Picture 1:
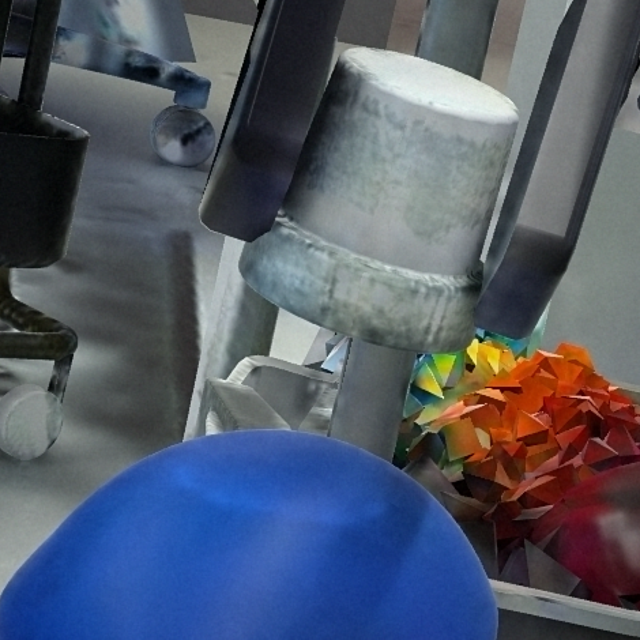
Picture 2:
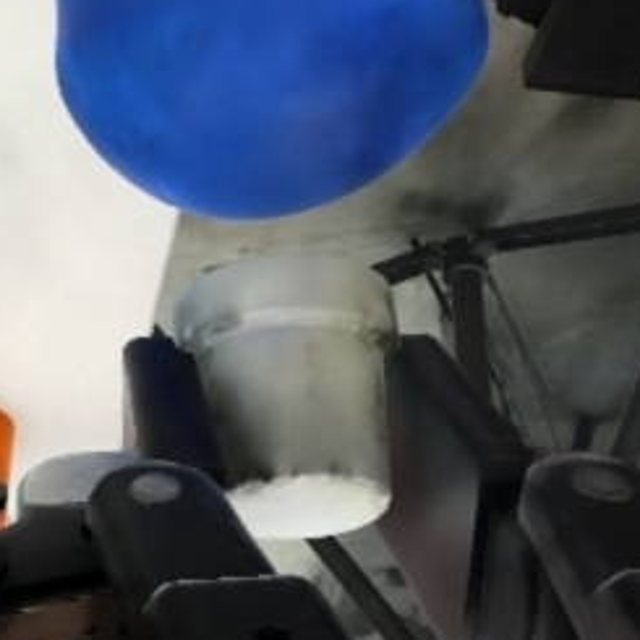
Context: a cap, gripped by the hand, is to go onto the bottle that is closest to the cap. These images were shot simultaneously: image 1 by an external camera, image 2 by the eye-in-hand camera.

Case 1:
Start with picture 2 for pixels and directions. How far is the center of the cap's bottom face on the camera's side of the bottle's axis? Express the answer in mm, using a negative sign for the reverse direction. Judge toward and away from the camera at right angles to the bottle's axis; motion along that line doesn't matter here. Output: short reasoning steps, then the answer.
Picture 2: leading end at [280, 308], bottle at [279, 175]
Picture 1: leading end at [354, 304], bottle at [313, 440]
Let g be the gap along the axis, d the offset away from picture 2's camera, and s the offset to the right in picture 2
s ≈ 0.1 mm
In picture 2 it looks 15.2 mm out along the axis: 0.76 g + 0.65 d = 15.2
In picture 1 it looks 14.5 mm out along the axis: 0.98 g - 0.21 d + 0.04 s = 14.5
Solving: g = 15.8 mm, d = 4.9 mm
Answer: -4.9
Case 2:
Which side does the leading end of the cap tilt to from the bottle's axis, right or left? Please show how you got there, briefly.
Leading end at [280, 308]
20 mm back along its center line: [295, 468]
If it were straight, that would be at [279, 459]
The difference has a component of 15.7 px right
At about 9.42 px/mm, that's 15.7 / 9.42 = 1.7 mm
Its rear end leans asin(1.7 / 20) = 5° that way, so its leading end points left
Answer: Left
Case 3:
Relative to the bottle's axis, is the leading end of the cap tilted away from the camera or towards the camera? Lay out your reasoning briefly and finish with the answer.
If it were straight, the cap would be seen about 55° from end-on
It's seen about 61° from end-on
Its rear end leans 61 - 55 = 6° away from the camera, so its leading end points towards the camera
Answer: Towards
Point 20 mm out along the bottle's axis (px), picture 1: [355, 256]
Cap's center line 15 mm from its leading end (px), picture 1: [400, 170]
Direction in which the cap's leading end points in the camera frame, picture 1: [-0.32, 0.92, 0.25]
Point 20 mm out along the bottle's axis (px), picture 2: [279, 313]
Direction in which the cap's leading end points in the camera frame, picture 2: [0.01, -0.89, 0.45]
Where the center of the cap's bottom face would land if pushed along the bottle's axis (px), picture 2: [280, 201]
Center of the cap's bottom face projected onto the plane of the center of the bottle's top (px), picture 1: [321, 452]
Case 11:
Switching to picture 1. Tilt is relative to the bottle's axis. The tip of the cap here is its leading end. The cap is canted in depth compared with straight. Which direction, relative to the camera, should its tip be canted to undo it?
Toward the camera
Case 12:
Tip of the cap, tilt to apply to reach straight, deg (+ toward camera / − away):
5°
